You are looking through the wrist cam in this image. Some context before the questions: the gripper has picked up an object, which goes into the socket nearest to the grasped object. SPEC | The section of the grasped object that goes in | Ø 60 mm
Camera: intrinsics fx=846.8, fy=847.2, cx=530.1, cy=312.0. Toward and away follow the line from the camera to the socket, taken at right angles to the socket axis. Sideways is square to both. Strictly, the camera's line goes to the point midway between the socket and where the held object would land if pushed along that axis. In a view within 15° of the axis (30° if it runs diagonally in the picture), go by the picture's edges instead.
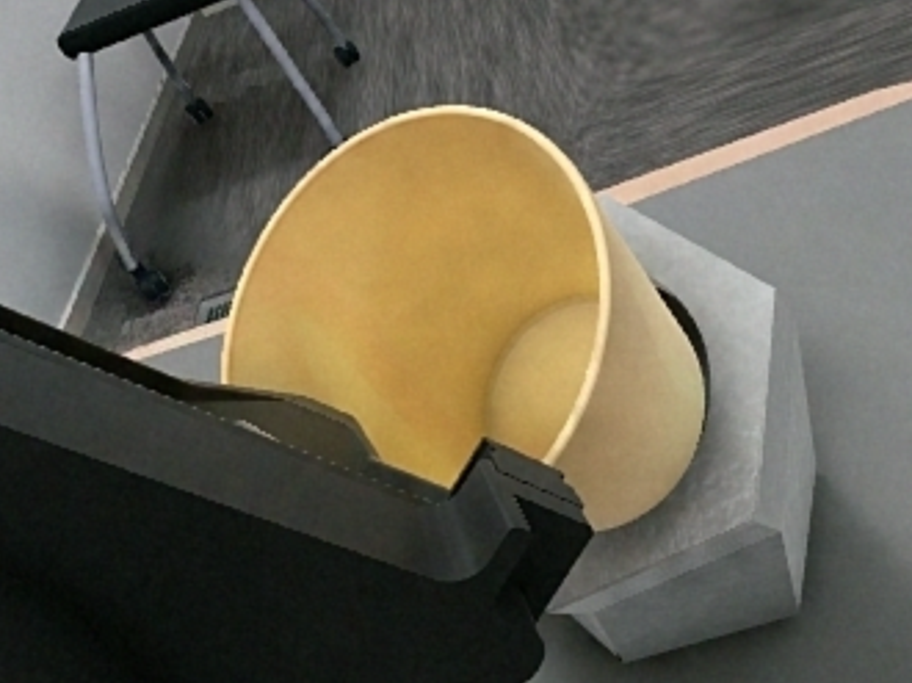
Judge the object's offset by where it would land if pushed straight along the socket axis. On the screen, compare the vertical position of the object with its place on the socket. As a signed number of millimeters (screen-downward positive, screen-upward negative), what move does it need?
-2 mm
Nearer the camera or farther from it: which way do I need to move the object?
Farther from it.
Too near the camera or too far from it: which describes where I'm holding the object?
Too near the camera.
